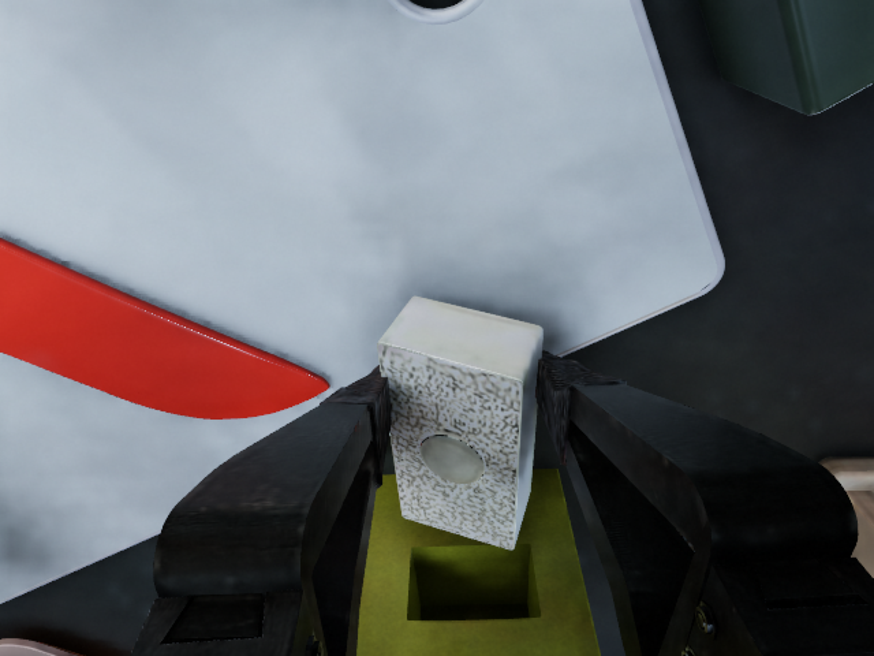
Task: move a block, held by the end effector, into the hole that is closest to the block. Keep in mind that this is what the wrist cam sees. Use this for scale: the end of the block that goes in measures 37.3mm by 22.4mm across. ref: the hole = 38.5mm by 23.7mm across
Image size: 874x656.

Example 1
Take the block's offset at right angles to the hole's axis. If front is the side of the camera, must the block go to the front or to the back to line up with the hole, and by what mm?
To the front, 20 mm.
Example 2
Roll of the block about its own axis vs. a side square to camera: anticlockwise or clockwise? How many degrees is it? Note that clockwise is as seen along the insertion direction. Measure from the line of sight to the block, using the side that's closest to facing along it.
clockwise, 21 degrees
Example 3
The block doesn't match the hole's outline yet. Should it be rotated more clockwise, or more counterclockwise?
It should be rotated more counterclockwise.
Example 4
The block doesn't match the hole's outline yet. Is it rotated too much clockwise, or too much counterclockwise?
It's rotated too much clockwise.
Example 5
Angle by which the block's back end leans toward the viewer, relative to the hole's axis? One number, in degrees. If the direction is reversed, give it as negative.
2
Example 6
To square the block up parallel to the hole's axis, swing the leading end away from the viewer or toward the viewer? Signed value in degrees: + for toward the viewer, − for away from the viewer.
2
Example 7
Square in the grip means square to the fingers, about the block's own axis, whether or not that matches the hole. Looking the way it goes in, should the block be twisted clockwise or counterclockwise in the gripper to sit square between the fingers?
It should be twisted counterclockwise in the gripper.
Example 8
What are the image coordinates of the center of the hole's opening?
[471, 580]
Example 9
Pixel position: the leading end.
[467, 505]
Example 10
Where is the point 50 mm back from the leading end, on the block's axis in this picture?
[460, 390]
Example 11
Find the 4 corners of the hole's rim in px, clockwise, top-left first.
[410, 547], [530, 543], [541, 618], [406, 621]
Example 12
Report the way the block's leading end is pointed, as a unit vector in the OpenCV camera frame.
[0.07, 0.81, 0.58]
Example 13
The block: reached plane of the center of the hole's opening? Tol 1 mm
no
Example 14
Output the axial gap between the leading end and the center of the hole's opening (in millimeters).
10 mm
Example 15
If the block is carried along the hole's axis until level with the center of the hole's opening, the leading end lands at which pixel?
[468, 525]
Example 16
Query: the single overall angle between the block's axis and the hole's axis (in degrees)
2 degrees
